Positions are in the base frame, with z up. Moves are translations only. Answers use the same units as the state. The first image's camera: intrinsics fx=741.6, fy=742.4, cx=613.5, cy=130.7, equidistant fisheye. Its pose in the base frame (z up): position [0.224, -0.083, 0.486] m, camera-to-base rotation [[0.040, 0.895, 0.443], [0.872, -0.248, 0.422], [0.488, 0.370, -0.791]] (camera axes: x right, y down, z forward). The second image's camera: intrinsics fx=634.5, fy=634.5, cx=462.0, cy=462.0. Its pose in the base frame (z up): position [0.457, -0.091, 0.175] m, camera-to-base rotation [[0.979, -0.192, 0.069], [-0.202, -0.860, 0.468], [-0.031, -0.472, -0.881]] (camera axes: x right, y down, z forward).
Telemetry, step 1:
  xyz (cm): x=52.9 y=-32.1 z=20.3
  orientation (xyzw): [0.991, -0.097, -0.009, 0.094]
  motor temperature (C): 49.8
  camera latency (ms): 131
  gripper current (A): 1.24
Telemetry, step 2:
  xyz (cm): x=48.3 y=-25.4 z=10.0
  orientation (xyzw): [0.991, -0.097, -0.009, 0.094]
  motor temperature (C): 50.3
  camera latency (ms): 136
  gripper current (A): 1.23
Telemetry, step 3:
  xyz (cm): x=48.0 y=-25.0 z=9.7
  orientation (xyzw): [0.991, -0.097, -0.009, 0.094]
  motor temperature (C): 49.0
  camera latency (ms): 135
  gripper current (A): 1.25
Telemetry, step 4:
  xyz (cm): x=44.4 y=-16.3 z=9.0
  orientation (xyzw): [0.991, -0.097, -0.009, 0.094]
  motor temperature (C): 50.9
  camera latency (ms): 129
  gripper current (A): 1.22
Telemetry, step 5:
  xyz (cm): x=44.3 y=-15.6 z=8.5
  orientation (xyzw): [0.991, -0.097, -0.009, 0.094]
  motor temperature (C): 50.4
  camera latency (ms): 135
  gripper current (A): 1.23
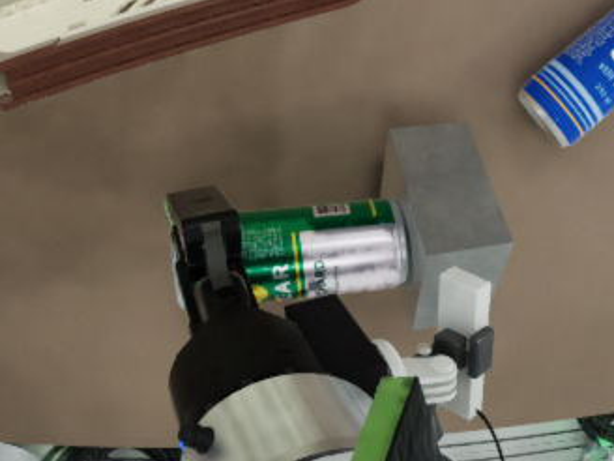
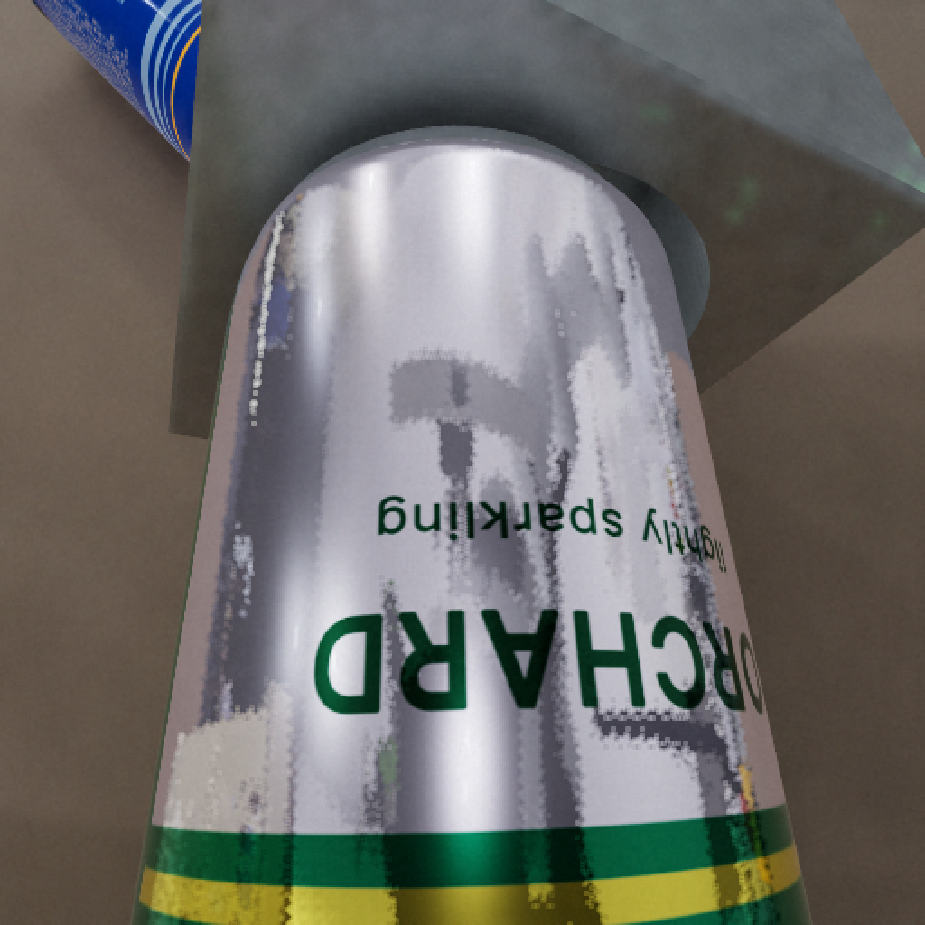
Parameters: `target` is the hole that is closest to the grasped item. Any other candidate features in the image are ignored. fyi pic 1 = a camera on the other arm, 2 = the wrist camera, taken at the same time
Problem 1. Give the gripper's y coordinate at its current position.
-15.6 cm

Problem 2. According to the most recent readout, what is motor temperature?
50.4 C

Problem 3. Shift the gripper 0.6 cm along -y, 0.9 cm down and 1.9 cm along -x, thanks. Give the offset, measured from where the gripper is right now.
x=-1.9 y=-0.6 z=-0.9

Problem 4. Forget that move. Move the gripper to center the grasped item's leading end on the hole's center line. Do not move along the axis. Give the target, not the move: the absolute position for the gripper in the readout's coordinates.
x=45.1 y=-15.7 z=7.2

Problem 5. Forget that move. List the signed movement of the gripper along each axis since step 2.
x=-4.0 y=9.8 z=-1.5
